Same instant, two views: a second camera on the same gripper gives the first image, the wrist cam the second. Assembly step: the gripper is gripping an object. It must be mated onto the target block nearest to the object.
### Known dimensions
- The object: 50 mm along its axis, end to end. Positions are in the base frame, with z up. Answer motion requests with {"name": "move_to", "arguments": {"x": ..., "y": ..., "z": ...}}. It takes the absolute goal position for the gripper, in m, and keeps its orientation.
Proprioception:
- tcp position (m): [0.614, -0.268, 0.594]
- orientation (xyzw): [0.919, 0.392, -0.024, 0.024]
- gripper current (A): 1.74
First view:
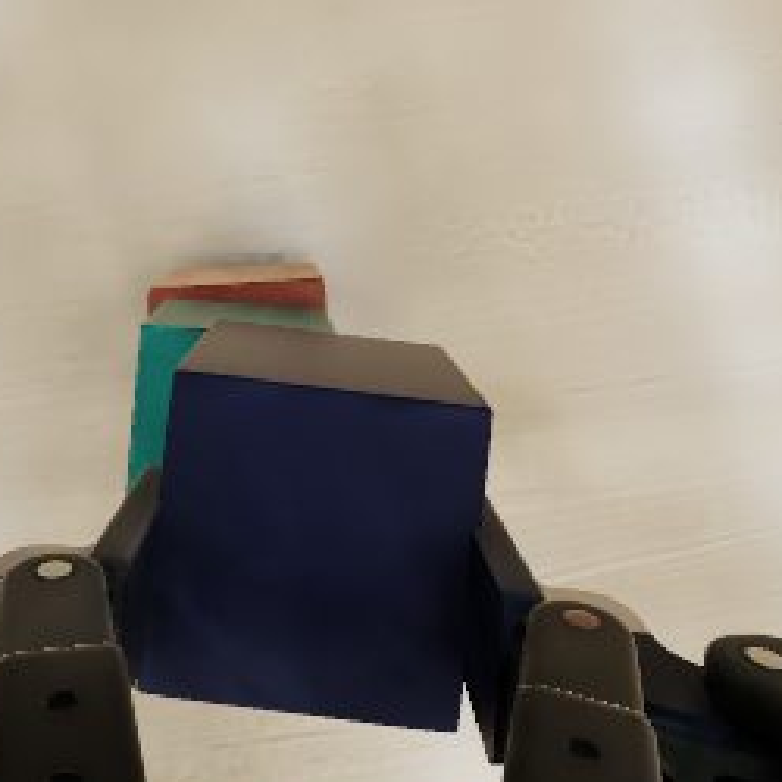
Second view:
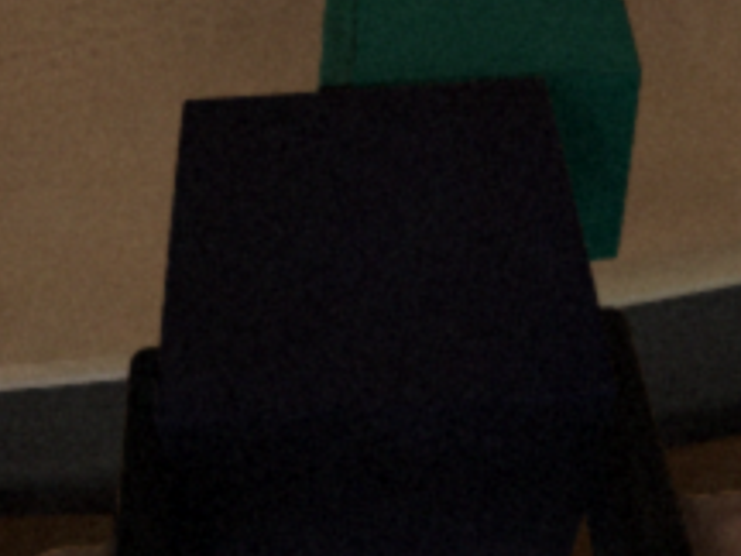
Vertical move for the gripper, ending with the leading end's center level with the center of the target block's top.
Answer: {"name": "move_to", "arguments": {"x": 0.614, "y": -0.268, "z": 0.590}}
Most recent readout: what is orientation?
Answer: [0.919, 0.392, -0.024, 0.024]
